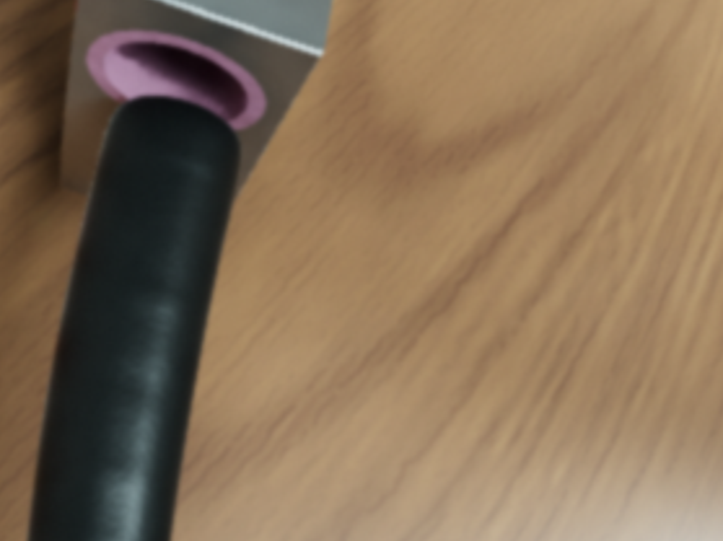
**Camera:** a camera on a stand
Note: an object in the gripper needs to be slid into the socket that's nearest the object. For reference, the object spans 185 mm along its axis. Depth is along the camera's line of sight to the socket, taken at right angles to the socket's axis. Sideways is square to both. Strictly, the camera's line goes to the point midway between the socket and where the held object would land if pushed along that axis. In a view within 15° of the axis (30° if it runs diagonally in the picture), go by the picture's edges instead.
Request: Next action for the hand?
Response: Shift the object 0.0023 m left and 0.0029 m closer to the camera. Then slide it straight in.
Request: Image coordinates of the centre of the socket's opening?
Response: (174, 85)
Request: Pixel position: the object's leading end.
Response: (182, 118)
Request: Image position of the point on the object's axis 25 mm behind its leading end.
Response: (141, 282)
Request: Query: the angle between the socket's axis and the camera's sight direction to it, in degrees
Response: 58
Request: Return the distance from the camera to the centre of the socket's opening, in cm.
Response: 10.8 cm
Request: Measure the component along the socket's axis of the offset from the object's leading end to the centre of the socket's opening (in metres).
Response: 0.0031
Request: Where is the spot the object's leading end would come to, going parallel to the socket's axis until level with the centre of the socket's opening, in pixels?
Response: (186, 100)
